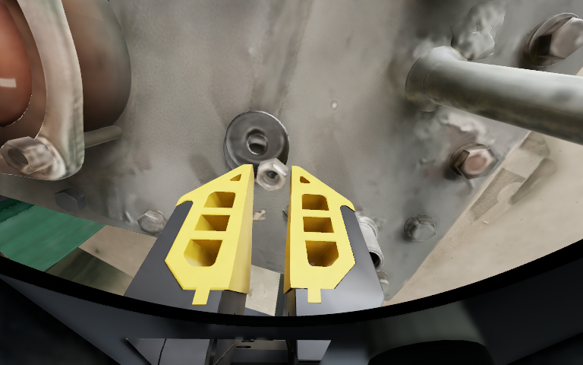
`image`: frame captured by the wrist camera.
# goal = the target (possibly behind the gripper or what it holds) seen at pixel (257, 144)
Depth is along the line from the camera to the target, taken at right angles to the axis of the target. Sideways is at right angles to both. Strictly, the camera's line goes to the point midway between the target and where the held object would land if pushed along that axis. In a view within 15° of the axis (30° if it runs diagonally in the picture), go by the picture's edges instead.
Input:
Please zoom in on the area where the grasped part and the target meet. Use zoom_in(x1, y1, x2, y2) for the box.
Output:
zoom_in(190, 90, 360, 260)
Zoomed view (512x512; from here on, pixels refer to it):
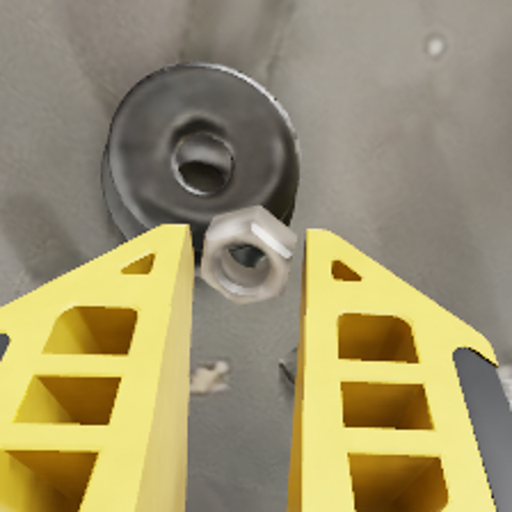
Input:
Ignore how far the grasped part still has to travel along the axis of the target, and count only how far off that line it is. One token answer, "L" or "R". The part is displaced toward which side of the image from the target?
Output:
R
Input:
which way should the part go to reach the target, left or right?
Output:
left
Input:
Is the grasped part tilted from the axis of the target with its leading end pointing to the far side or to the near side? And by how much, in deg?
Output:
6 degrees to the near side
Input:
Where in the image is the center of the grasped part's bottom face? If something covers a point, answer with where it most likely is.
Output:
[252, 247]
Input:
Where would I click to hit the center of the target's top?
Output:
[202, 165]
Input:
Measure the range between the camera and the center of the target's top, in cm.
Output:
14.7 cm
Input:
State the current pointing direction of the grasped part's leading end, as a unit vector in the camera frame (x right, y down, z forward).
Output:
[0.10, -0.53, 0.84]
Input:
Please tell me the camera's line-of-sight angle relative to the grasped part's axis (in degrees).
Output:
31
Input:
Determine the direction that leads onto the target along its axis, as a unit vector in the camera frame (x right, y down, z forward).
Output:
[0.07, -0.44, 0.89]
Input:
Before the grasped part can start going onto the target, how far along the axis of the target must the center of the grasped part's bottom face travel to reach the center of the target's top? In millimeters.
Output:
31.2 mm
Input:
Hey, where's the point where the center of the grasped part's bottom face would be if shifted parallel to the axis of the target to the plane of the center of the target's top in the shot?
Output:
[272, 191]
